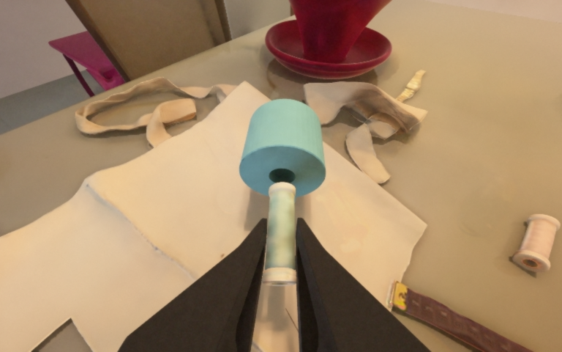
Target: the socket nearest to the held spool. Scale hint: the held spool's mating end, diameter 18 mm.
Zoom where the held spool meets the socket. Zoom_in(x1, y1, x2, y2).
zoom_in(200, 130, 390, 320)
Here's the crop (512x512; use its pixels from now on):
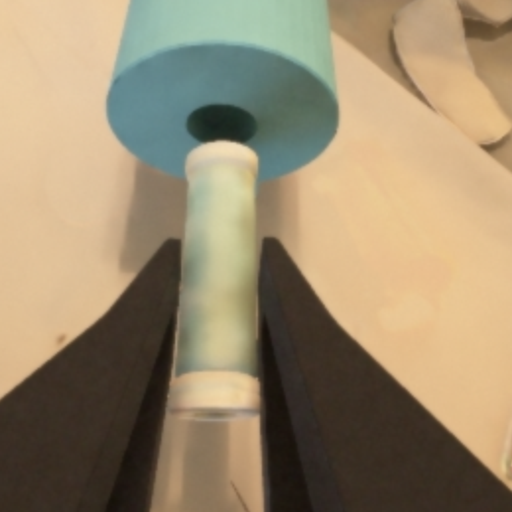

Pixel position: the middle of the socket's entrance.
(221, 126)

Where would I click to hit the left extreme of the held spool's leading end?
(186, 157)

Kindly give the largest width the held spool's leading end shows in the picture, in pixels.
71 px

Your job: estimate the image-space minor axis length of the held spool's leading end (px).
38 px

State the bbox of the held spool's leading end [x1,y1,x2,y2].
[186, 138, 257, 176]

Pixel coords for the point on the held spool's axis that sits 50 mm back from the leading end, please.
(216, 376)

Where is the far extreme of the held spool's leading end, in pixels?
(220, 176)

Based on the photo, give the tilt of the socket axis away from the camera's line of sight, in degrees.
53°

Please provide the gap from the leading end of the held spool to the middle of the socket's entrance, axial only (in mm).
10 mm

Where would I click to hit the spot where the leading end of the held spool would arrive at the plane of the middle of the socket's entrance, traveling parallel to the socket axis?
(223, 125)

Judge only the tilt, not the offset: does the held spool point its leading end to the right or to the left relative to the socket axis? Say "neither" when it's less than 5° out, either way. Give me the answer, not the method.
neither

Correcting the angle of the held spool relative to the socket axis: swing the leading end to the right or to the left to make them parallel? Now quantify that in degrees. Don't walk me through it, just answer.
right, 1°

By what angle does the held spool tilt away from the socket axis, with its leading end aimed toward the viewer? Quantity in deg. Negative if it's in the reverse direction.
+1

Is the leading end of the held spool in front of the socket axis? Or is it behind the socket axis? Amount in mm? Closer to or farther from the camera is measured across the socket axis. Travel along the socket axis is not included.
0 mm
